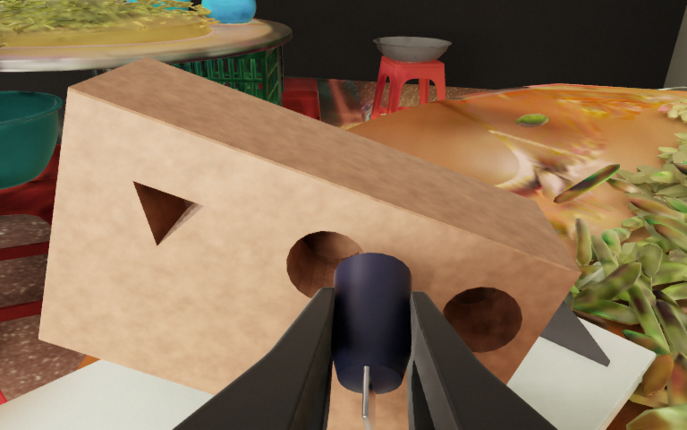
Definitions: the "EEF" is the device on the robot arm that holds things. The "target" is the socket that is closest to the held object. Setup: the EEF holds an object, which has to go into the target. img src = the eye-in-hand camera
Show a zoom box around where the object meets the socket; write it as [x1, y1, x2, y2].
[220, 80, 570, 430]
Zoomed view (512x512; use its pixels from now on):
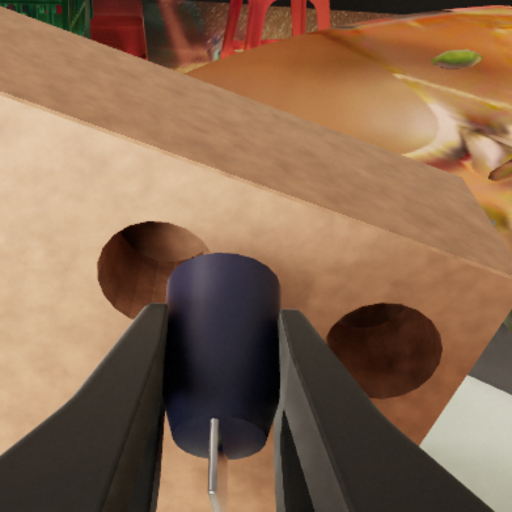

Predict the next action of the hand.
Tilt the object's back end 20° towards the camera, pivoting on its leading end. Shift the object 11 mm left and 1 mm away from the camera. Then guide it straight in.

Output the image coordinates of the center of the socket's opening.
x=157, y=274

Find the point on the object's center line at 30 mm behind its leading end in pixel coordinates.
x=218, y=468

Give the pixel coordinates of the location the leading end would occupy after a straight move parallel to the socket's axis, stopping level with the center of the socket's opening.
x=223, y=277

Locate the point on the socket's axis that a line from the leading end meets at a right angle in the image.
x=154, y=287

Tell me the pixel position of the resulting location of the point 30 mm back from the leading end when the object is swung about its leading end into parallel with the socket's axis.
x=219, y=417
